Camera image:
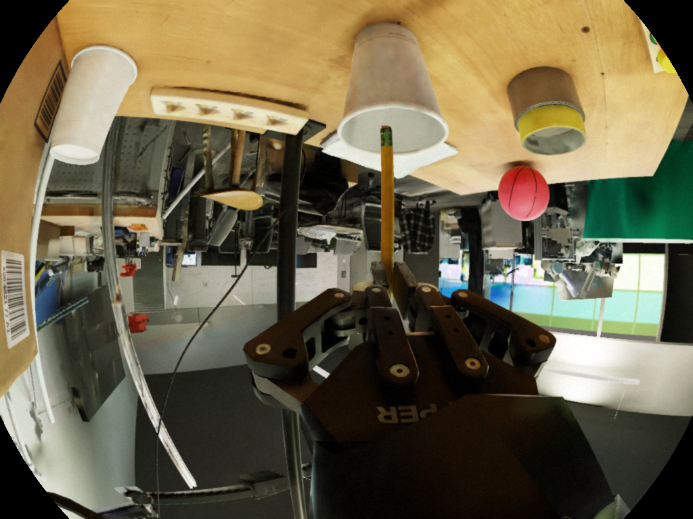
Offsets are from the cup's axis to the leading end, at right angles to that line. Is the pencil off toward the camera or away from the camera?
toward the camera

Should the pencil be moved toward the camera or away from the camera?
away from the camera

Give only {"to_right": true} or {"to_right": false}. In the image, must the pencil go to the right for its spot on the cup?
{"to_right": true}

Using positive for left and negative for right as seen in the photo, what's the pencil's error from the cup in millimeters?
+5.0 mm
